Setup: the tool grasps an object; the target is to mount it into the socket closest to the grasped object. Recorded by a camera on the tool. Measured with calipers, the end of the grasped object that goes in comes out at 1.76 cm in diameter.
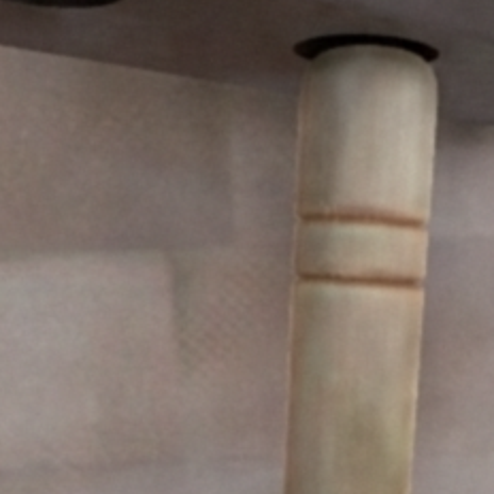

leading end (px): (369, 57)
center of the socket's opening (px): (365, 53)
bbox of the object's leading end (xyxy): [308, 36, 431, 74]
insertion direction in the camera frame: [0.05, -0.97, -0.22]
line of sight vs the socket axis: 77.8 deg
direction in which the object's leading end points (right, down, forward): [0.04, -0.99, -0.14]
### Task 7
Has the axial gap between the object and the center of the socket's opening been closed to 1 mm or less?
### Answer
yes
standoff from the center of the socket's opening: 0.5 mm
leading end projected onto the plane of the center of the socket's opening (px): (369, 53)
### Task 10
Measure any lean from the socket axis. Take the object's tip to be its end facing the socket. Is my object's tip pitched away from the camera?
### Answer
Yes.
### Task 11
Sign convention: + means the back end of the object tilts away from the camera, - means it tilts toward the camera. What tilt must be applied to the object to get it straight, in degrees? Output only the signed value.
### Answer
+4.6
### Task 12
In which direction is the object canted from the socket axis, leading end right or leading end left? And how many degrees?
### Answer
1.0 deg left
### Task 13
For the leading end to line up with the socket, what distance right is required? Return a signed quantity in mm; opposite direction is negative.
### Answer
-0.5
